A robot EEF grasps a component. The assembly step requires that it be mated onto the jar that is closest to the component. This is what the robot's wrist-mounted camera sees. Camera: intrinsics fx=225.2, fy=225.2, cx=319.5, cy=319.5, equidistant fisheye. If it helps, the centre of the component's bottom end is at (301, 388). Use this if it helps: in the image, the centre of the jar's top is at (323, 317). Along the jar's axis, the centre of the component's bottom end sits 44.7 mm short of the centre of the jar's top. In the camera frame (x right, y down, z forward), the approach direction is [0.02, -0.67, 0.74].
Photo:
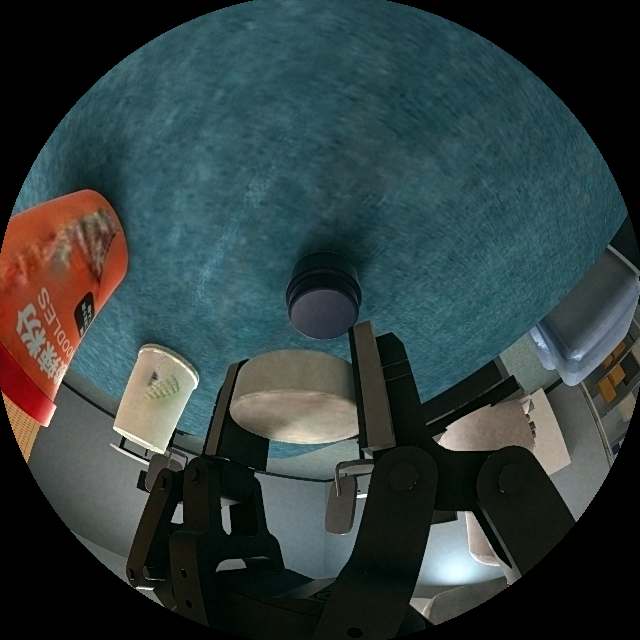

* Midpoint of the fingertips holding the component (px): (304, 372)
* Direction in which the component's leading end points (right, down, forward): [0.01, -0.68, 0.74]
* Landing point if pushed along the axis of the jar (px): (308, 301)
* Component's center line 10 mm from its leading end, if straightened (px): (299, 417)
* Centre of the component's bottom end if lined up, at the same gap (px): (322, 402)
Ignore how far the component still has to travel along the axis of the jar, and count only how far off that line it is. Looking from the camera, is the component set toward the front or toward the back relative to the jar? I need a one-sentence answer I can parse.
It is set toward the front.
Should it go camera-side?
No.
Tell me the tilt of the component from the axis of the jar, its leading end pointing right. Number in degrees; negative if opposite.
-0.5
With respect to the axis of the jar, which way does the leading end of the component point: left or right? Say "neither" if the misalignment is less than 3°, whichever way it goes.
neither
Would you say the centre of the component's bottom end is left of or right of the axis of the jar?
Left
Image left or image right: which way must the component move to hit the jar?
Image right
